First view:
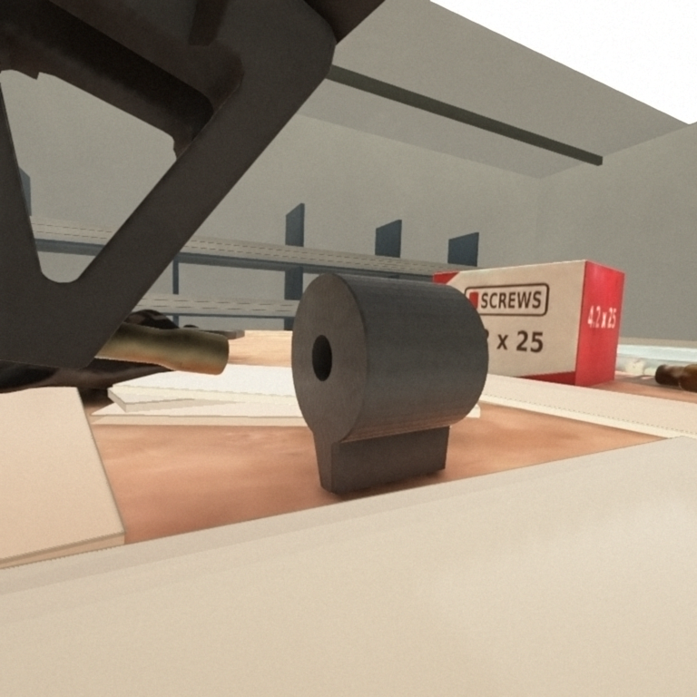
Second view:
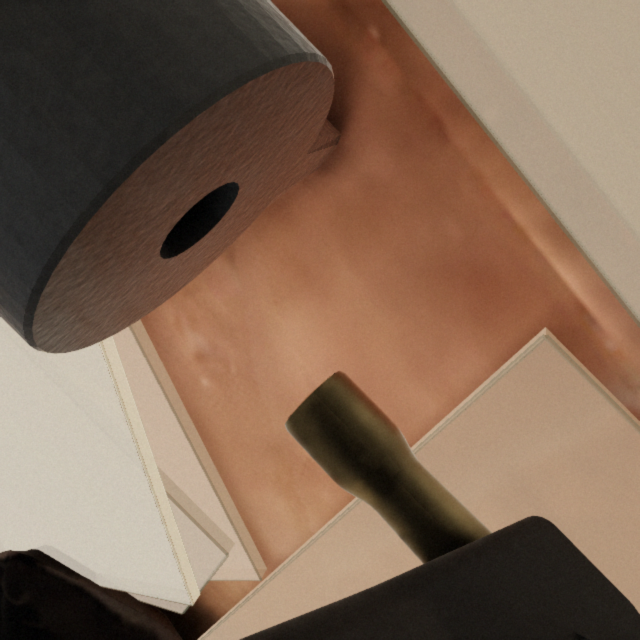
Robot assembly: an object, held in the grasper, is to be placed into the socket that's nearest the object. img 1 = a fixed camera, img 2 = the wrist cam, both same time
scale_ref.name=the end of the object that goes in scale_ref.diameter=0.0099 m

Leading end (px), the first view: (222,355)
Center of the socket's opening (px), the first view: (321,358)
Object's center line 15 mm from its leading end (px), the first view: (156,346)
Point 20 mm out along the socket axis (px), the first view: (245,360)
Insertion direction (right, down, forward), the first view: [0.86, -0.01, 0.50]
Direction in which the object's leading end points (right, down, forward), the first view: [0.77, 0.15, 0.62]
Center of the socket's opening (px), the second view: (200,221)
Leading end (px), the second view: (311,396)
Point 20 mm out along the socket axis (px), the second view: (321,343)
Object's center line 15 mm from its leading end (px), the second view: (400,488)
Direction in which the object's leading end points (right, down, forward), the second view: [-0.70, -0.69, 0.20]
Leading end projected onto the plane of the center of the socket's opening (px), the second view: (173,257)
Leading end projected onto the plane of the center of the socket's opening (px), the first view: (311,353)
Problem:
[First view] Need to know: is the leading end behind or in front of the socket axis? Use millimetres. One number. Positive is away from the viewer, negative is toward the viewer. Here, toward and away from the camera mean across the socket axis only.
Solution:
+6.0
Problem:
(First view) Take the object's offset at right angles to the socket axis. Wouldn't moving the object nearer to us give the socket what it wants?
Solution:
Yes
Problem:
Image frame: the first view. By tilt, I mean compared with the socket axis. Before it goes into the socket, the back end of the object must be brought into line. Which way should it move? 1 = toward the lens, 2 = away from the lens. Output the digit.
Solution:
2
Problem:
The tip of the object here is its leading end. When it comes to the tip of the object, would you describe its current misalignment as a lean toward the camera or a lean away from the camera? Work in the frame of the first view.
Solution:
Away
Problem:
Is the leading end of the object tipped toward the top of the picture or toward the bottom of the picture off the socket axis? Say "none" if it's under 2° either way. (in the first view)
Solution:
Down
